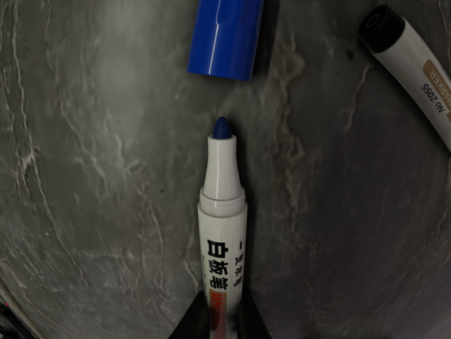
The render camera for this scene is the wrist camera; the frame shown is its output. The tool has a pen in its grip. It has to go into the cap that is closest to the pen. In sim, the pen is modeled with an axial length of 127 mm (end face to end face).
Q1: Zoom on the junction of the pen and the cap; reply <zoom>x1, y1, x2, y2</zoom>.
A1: <zoom>100, 0, 310, 210</zoom>
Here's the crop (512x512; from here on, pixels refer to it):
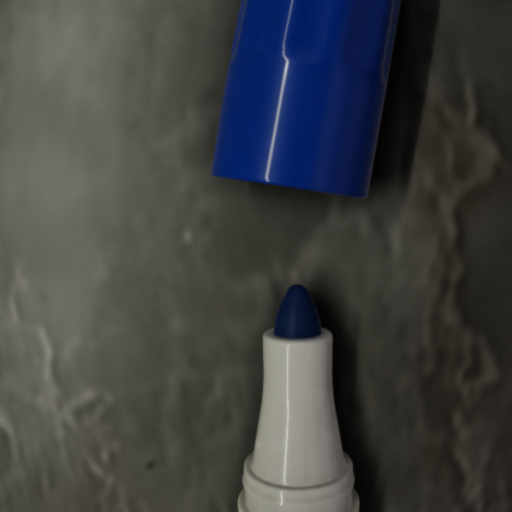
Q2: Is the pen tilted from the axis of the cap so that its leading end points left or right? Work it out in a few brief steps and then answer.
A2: Leading end at (297, 284)
20 mm back along its center line: (298, 468)
If it were straight, that would be at (269, 464)
The difference has a component of 29.0 px right
At about 9.15 px/mm, that's 29.0 / 9.15 = 3.2 mm
Its tail end leans asin(3.2 / 20) = 9° that way, so its leading end points left
Final answer: left
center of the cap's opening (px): (289, 185)
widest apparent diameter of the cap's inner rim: 136 px
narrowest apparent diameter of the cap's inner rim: 3 px
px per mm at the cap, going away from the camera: 0.3
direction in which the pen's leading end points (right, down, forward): [0.00, -0.92, -0.39]
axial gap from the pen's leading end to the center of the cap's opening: 9.3 mm
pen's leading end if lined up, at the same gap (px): (273, 284)
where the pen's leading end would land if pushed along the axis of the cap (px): (313, 189)
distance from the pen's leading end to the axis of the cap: 3.0 mm
